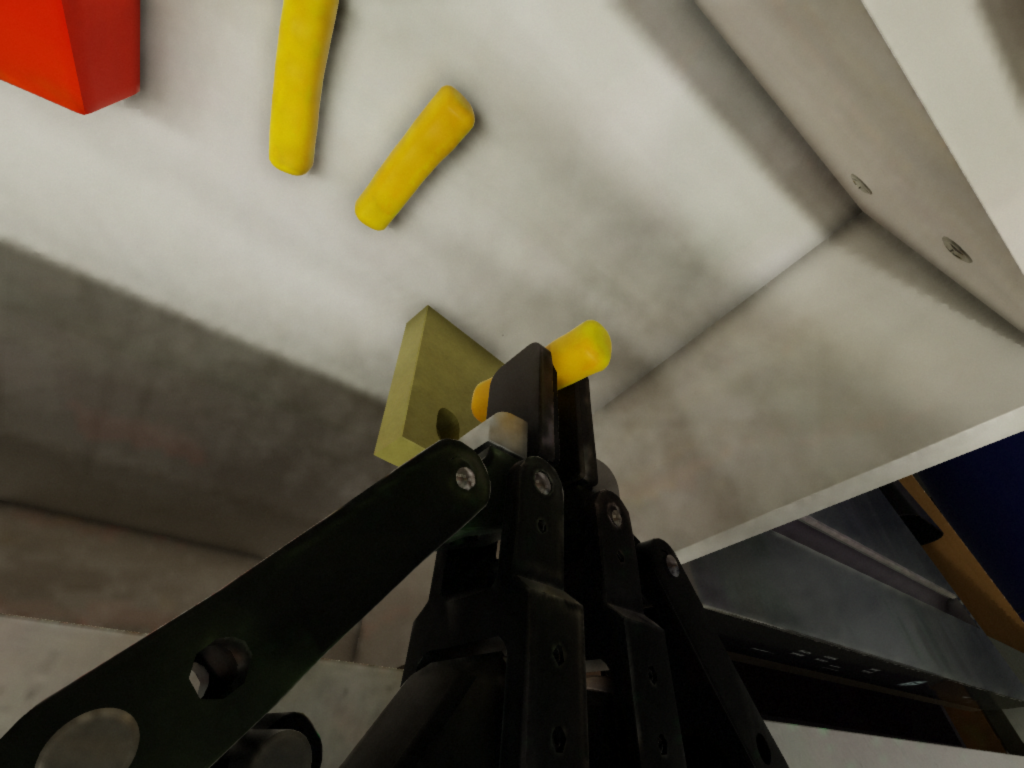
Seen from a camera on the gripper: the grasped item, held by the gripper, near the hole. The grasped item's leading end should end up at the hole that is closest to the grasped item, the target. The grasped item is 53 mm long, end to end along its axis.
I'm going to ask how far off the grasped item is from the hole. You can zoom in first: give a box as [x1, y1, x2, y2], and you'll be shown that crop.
[350, 320, 620, 590]
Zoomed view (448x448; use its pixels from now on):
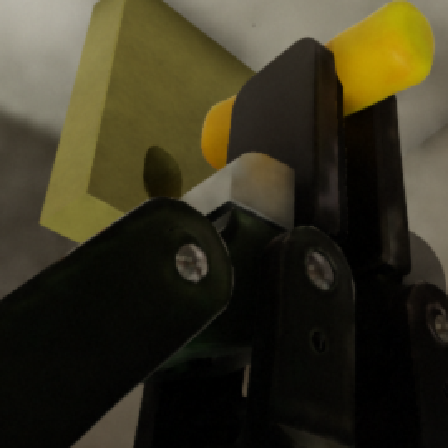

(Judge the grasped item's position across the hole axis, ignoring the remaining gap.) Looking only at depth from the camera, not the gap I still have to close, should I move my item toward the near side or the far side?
Toward the far side.

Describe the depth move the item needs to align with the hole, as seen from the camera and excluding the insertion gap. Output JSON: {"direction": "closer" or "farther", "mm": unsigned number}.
{"direction": "farther", "mm": 9}

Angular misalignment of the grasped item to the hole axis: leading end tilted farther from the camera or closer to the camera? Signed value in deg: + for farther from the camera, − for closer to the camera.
13

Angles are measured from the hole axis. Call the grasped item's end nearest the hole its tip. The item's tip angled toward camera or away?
away

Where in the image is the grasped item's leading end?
[214, 142]

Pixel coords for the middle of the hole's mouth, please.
[162, 178]

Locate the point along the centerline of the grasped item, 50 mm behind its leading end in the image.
[405, 42]

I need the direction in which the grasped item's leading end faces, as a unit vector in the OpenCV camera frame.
[-0.65, 0.35, 0.67]

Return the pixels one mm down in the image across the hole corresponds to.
4.3

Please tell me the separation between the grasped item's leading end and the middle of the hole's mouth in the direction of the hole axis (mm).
24 mm

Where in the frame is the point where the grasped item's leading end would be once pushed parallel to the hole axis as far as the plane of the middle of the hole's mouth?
[138, 191]

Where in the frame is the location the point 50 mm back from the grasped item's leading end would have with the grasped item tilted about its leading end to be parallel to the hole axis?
[420, 12]
